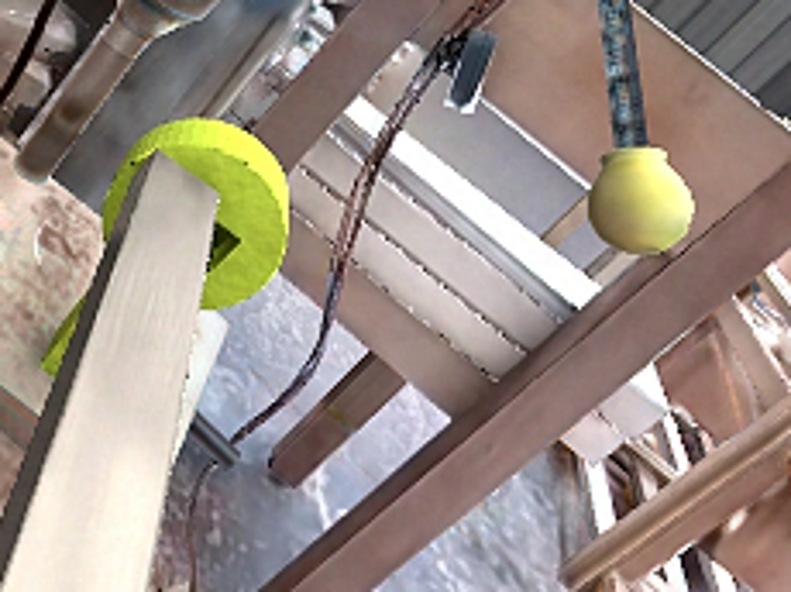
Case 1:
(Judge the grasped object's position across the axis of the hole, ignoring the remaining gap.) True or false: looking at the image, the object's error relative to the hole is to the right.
False
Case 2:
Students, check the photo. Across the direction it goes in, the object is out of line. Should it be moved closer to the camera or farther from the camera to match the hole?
Farther
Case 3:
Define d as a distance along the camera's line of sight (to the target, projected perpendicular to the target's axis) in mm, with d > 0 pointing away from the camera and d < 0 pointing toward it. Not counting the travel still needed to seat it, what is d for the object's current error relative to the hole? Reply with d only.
-15.5
